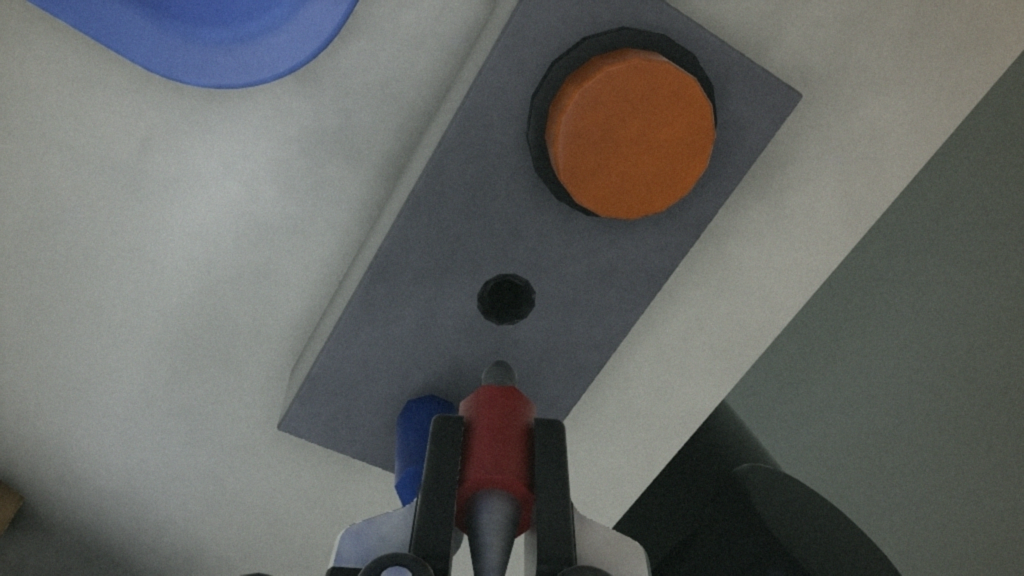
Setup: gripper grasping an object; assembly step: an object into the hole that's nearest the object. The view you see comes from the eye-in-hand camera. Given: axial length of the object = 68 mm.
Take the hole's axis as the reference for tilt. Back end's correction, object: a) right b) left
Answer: a
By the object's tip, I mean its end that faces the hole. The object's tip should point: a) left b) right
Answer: a
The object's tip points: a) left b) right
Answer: b
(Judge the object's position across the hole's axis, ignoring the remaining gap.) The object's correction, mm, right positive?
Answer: 4.8 mm
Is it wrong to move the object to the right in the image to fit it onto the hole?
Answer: No
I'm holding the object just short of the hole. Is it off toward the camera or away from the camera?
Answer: It's off away from the camera.
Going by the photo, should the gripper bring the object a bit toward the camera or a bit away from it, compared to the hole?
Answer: A bit toward the camera, 4.9 mm.
